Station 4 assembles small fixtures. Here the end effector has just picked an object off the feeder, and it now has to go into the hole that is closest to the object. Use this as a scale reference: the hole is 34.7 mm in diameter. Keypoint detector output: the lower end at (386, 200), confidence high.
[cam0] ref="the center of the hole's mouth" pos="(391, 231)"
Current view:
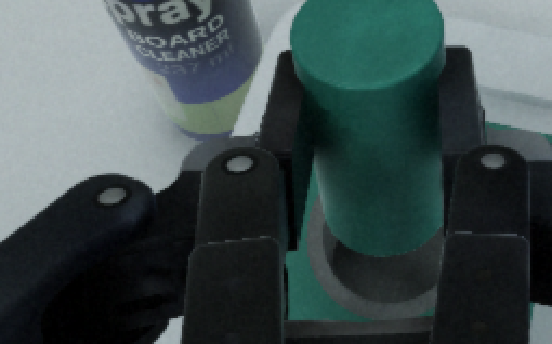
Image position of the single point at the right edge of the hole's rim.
(459, 222)
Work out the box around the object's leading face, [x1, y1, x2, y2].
[323, 147, 449, 258]
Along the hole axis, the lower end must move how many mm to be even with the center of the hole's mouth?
23.8 mm
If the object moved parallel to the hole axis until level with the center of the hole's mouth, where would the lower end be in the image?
(389, 229)
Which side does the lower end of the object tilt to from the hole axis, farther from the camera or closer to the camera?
Closer
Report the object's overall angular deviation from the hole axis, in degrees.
14°
